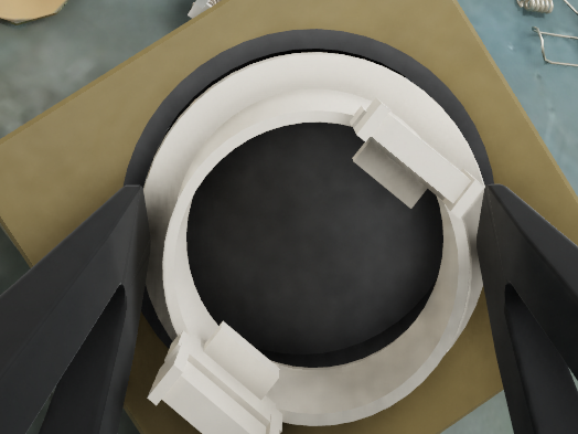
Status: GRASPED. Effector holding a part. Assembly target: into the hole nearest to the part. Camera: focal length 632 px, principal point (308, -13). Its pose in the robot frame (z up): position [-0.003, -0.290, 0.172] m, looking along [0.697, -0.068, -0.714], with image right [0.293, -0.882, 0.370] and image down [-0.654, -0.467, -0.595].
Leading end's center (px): (314, 227)
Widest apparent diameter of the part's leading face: 357 px
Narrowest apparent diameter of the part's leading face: 347 px
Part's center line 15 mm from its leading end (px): (316, 258)
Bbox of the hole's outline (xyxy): [140, 49, 477, 386]
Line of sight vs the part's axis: 17°
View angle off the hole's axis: 21°
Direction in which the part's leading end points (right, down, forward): [-0.01, 0.06, 1.00]
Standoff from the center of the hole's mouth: 4.8 mm
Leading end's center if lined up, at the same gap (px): (314, 228)
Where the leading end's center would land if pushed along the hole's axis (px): (312, 217)
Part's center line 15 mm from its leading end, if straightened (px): (322, 265)
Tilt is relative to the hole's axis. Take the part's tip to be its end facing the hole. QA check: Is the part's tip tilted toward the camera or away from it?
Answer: The tip is tilted 5° away from the camera.
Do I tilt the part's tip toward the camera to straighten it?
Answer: Yes.
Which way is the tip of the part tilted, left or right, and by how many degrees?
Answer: Right, 3 degrees
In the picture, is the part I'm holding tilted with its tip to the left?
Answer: No
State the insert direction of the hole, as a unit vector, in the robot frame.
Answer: [0.68, 0.00, -0.74]
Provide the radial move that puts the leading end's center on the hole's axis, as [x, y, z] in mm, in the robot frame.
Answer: [-0.1, 0.0, -0.1]
